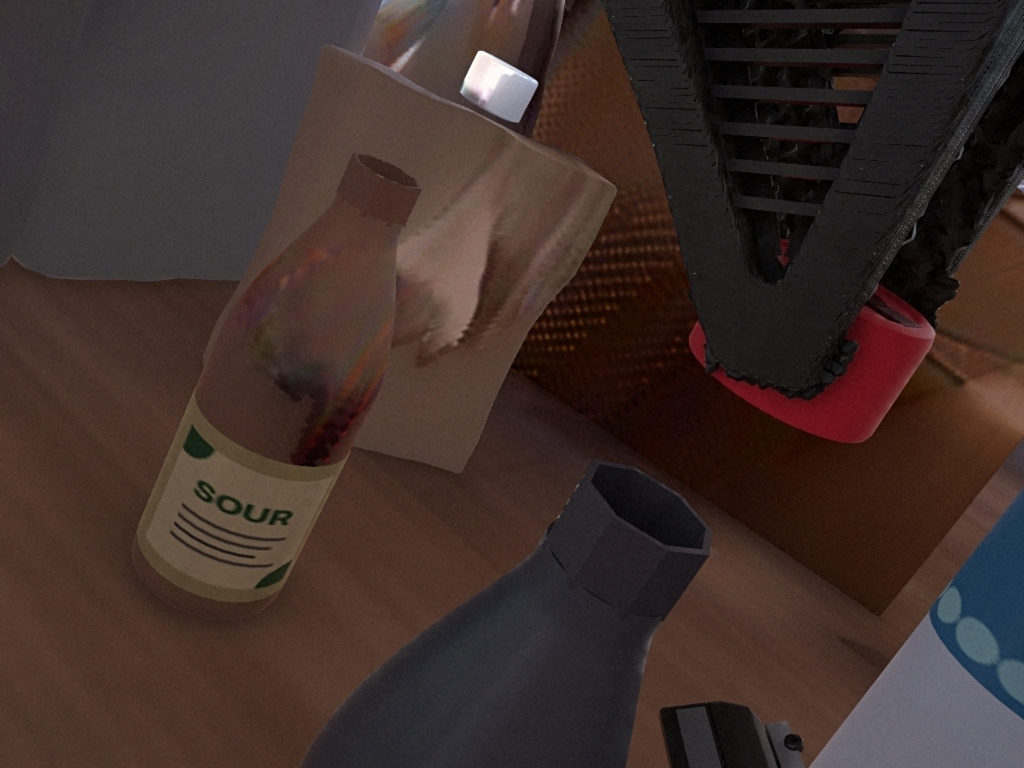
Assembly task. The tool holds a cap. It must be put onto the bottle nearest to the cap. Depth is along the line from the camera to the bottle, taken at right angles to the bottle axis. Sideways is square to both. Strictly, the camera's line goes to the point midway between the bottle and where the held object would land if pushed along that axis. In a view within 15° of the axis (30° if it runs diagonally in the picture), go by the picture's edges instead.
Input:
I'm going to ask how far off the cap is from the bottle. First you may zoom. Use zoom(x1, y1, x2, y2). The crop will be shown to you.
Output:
zoom(450, 180, 890, 620)
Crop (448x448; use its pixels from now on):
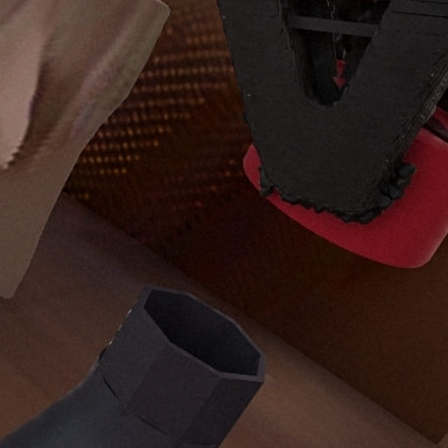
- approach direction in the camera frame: [-0.45, 0.82, 0.35]
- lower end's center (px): [333, 208]
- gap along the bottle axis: 30.7 mm
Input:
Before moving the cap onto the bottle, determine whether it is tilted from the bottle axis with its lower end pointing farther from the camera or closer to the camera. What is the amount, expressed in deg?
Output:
4 deg farther
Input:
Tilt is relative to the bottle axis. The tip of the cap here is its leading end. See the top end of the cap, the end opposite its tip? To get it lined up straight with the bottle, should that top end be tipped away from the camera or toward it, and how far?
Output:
Away from the camera, 4 degrees.
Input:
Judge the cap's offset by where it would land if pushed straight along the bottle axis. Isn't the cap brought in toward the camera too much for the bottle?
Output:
Yes
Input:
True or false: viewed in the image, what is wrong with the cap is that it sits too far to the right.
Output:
True
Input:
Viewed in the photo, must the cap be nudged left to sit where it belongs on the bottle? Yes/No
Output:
Yes
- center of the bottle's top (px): [202, 331]
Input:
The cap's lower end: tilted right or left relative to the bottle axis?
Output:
right
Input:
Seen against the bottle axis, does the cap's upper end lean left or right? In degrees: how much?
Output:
2 deg left
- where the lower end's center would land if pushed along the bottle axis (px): [232, 358]
